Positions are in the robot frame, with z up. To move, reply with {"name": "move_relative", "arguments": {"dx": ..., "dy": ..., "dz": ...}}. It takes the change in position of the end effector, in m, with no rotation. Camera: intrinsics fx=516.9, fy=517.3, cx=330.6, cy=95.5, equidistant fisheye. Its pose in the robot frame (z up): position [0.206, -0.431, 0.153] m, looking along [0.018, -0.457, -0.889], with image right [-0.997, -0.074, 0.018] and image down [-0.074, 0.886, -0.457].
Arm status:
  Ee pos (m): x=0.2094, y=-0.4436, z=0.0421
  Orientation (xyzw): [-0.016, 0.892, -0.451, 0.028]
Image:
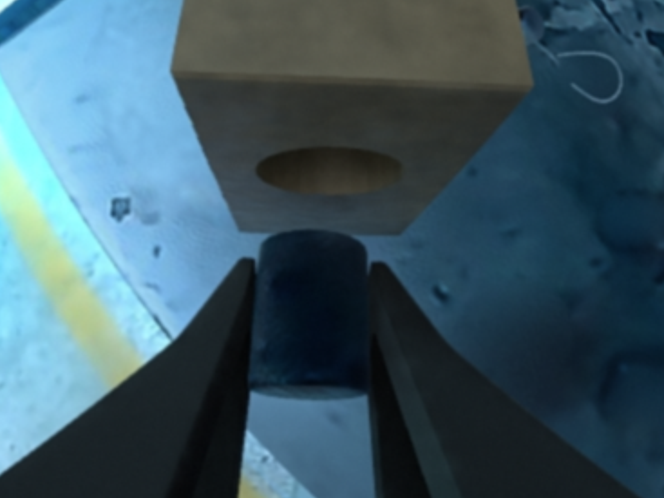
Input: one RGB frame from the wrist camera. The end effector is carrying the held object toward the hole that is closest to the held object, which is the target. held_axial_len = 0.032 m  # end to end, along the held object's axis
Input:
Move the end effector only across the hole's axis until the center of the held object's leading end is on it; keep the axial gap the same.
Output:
{"name": "move_relative", "arguments": {"dx": -0.0034, "dy": -0.0002, "dz": 0.0195}}
